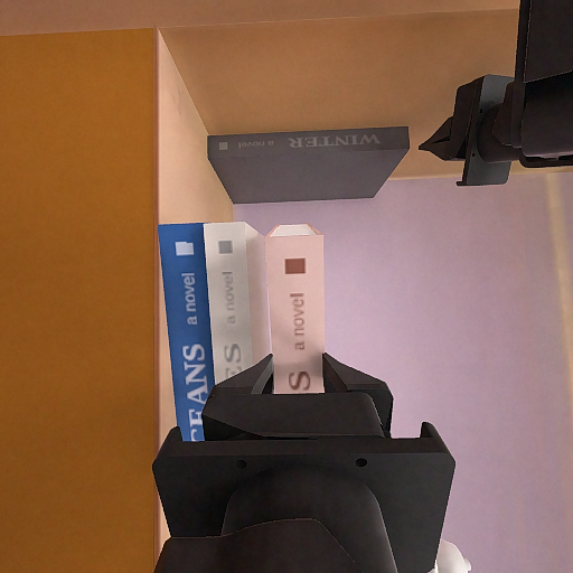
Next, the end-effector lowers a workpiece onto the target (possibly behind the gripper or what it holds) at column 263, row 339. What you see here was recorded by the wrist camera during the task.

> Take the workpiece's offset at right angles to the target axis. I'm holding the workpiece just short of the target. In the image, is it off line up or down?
down
